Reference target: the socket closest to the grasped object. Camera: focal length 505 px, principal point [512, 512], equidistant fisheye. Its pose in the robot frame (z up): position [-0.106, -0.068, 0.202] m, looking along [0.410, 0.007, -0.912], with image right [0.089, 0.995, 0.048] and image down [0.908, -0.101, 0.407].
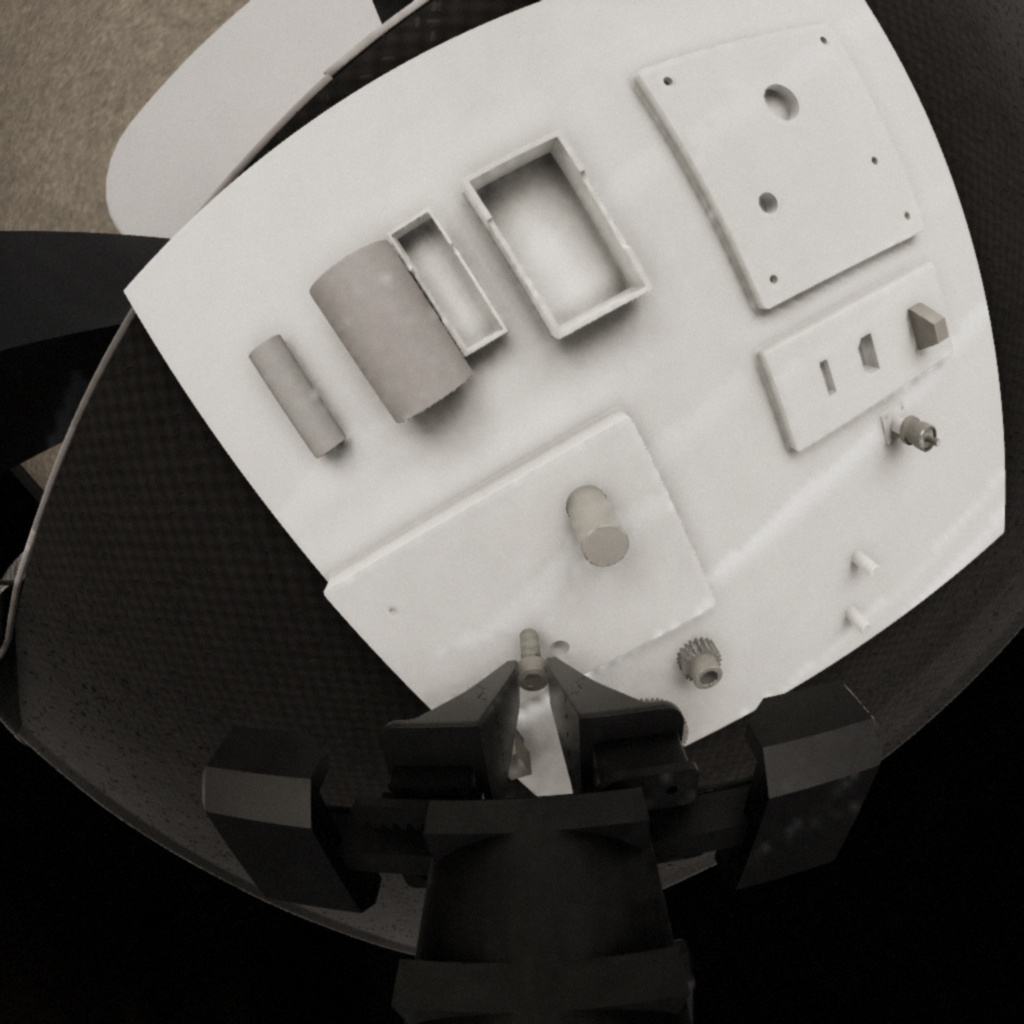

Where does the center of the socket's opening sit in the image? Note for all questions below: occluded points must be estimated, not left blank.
[559, 648]
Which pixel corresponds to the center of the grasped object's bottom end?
[528, 635]
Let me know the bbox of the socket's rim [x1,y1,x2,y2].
[550, 641, 569, 655]
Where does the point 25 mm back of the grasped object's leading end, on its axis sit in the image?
[532, 674]
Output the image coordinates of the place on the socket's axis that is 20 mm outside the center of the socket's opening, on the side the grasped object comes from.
[565, 677]
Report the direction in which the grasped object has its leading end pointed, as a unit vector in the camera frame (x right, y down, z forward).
[-0.04, -0.42, 0.91]
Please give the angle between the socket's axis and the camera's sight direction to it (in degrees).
40 degrees
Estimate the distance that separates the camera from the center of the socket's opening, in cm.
23.9 cm
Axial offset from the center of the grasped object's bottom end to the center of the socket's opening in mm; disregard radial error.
7.2 mm
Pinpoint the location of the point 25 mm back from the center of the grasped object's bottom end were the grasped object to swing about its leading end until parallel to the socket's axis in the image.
[533, 673]
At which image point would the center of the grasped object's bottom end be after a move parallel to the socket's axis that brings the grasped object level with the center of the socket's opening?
[527, 625]
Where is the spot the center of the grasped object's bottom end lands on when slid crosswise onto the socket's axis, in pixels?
[561, 658]
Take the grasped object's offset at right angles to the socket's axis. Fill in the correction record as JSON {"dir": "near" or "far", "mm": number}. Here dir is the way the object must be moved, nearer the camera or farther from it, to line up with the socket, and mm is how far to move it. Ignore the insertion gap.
{"dir": "far", "mm": 16.5}
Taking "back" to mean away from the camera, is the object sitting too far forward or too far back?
too far forward
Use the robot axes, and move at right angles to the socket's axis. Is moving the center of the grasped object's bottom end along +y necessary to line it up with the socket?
yes
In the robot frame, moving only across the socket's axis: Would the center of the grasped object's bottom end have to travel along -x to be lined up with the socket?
no
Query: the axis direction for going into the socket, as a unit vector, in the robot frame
[0.00, 0.00, -1.00]
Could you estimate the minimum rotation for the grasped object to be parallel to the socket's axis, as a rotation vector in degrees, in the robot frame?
[-1, -1, 0]
